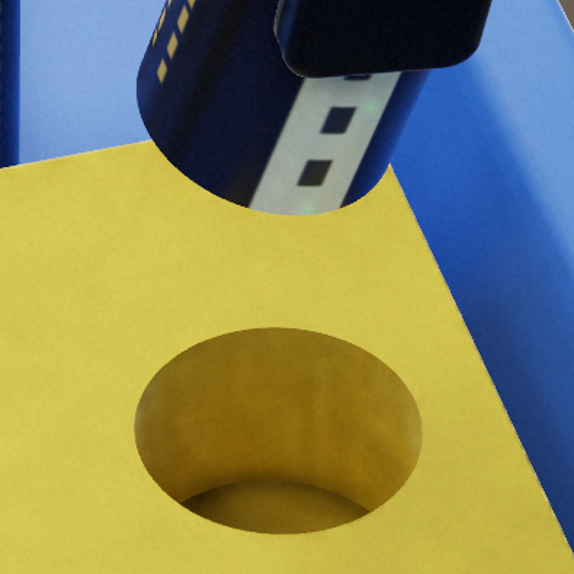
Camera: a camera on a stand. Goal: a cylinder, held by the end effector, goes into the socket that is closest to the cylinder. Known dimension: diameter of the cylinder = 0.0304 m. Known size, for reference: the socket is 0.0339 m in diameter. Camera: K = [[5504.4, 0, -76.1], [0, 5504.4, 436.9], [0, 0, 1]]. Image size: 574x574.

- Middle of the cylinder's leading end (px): (262, 118)
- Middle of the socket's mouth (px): (278, 429)
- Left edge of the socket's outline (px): (134, 423)
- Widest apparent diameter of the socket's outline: 289 px
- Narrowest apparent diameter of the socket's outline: 206 px
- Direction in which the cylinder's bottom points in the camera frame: [-0.24, 0.61, 0.76]
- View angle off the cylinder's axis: 45.3 degrees
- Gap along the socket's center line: 40.4 mm
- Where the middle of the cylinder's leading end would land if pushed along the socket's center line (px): (253, 368)
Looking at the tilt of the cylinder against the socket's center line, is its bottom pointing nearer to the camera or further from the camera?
Further
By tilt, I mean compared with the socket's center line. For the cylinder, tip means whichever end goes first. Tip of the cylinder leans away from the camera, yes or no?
Yes
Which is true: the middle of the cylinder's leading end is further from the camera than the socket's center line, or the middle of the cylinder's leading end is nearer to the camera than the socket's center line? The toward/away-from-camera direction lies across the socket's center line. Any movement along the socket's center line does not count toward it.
Further
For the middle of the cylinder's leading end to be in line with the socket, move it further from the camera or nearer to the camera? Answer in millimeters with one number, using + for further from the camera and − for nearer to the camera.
-9.9
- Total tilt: 15.4 degrees
